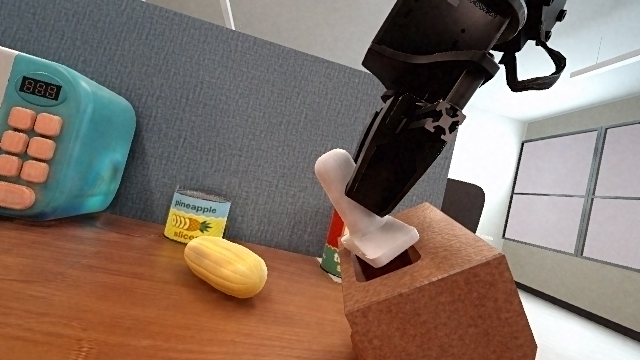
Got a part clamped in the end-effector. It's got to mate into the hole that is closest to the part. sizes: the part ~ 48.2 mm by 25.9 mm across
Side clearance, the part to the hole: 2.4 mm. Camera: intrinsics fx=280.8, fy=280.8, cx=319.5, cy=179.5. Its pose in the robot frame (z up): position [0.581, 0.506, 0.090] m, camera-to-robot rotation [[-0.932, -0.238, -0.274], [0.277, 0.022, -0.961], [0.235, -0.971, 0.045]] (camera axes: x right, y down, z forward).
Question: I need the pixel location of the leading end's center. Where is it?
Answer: [377, 242]

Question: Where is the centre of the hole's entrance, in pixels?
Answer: [379, 247]

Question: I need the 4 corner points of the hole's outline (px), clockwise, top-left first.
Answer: [348, 240], [394, 221], [424, 259], [357, 285]

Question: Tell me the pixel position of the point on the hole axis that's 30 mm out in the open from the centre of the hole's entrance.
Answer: [357, 196]

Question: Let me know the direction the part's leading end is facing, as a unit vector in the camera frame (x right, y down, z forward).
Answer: [0.50, 0.86, 0.11]

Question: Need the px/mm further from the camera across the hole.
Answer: 0.8

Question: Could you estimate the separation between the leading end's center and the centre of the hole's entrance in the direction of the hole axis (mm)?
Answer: 2.7

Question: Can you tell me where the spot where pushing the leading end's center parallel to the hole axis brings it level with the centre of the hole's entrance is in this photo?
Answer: [379, 247]

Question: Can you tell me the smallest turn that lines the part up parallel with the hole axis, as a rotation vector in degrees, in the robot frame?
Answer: [-3, -6, 2]

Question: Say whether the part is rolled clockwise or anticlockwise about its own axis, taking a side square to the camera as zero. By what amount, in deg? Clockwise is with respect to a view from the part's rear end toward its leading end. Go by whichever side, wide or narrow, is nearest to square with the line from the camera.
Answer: 16° anticlockwise

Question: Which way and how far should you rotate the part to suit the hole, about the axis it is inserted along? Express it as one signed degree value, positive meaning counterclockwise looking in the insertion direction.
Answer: -18°

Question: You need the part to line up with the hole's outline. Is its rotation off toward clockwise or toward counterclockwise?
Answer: It's off toward counterclockwise.

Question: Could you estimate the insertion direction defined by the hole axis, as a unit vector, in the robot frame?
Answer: [-0.63, 0.00, -0.78]

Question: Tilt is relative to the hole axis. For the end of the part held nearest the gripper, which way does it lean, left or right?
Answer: left

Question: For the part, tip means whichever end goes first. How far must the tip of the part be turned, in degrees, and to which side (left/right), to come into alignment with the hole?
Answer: 7 degrees, left

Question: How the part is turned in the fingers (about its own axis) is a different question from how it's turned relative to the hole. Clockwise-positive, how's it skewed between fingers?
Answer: -16°

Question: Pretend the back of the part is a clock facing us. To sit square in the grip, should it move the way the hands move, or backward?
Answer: It should move the way the hands move, 16°.

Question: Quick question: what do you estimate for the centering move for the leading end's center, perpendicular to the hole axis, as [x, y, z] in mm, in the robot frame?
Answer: [0.5, 0.4, -0.4]
